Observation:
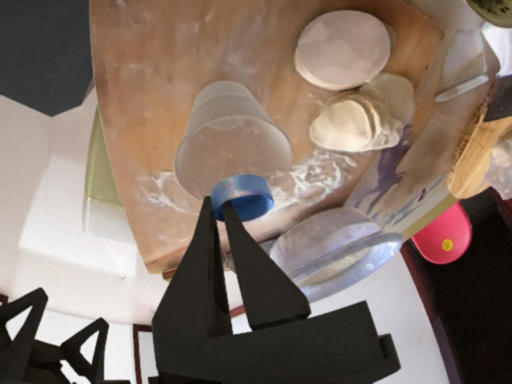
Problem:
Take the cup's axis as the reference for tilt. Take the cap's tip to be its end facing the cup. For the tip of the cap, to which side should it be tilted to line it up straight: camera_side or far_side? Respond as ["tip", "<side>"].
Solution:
["tip", "far_side"]
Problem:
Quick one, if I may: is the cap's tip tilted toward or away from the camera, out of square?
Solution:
Toward
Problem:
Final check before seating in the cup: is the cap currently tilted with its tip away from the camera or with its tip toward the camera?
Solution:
It is tilted with its tip 10° toward the camera.
